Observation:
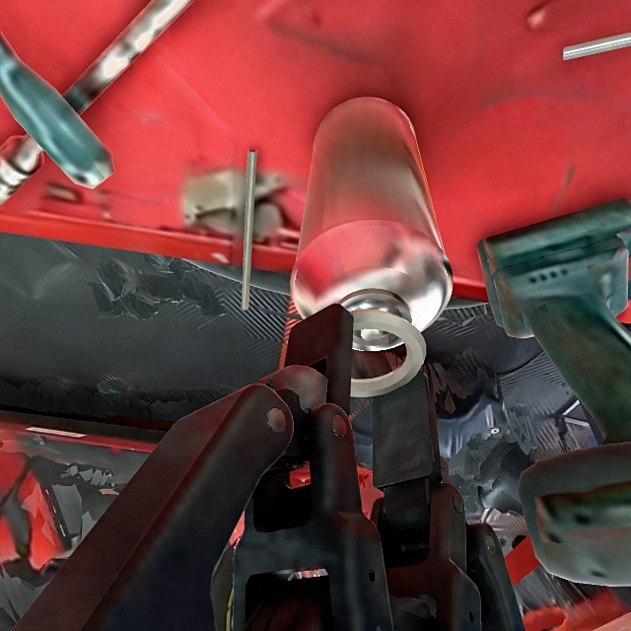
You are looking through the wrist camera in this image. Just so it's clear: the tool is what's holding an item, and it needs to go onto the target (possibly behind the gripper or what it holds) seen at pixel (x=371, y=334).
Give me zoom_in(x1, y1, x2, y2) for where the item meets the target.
zoom_in(270, 260, 450, 440)
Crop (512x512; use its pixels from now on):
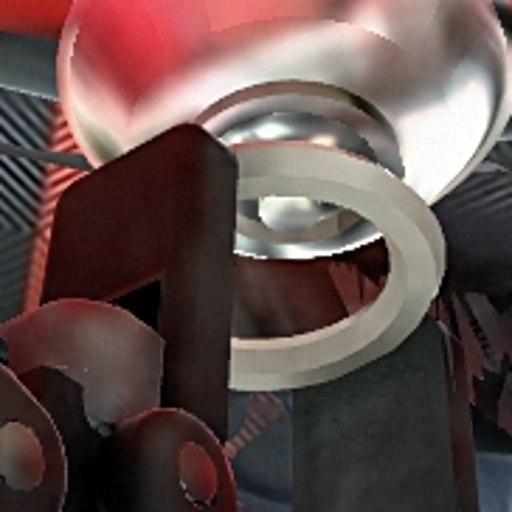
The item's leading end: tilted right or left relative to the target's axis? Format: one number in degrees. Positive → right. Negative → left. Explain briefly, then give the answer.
Leading end at x=266, y=256
10 mm back along its center line: x=272, y=322
If it were straight, that would be at x=267, y=320
The difference has a component of 5.0 px right
At about 8.83 px/mm, that's 5.0 / 8.83 = 0.6 mm
Its rear end leans asin(0.6 / 10) = 3° that way, so its leading end points left
Answer: -3
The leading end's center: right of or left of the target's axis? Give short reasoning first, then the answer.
Leading end at x=266, y=256, target at x=290, y=211
Gap along the axis ≈ 13.2 mm
Pushed straight on, it lands at x=264, y=180
Its miss has a component of 24.8 px left
Scale that way ≈ 7.86 px/mm
Offset = 24.8 / 7.86 = 3.2 mm
Answer: Left
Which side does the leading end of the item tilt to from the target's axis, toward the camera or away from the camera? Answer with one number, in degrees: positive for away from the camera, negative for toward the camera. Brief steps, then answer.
If it were straight, the item would be seen about 47° from end-on
It's seen about 48° from end-on
Its rear end leans 48 - 47 = 1° away from the camera, so its leading end points toward the camera
Answer: -1
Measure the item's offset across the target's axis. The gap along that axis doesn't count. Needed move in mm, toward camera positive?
-5.6 mm
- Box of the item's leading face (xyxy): [100, 135, 435, 358]
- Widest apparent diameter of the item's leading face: 335 px
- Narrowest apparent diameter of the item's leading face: 223 px
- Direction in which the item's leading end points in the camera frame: [0.00, -0.69, 0.72]
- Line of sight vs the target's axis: 45°
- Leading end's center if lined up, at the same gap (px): x=293, y=287
